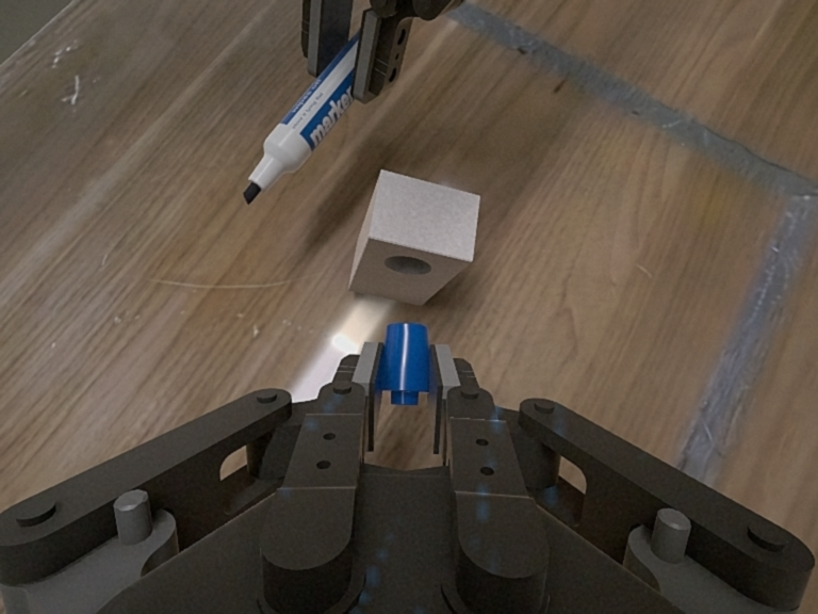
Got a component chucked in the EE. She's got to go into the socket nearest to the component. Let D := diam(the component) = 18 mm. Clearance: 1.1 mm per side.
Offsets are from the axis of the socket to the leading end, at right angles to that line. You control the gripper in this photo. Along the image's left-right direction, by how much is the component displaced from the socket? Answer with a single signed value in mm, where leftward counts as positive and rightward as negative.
-3.5 mm
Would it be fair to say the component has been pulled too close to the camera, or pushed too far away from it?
pulled
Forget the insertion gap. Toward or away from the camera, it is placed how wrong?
Too much toward the camera
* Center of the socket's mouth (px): (407, 265)
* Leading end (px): (407, 326)
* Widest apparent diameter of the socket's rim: 49 px
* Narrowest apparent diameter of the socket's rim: 17 px
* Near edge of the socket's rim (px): (408, 256)
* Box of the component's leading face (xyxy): [386, 322, 428, 330]
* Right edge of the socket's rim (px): (431, 269)
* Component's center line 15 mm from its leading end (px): (405, 367)
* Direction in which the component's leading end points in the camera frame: [0.04, -0.97, 0.22]
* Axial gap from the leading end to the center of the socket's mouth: 2.85 cm
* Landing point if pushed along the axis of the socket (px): (418, 255)
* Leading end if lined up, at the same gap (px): (397, 332)
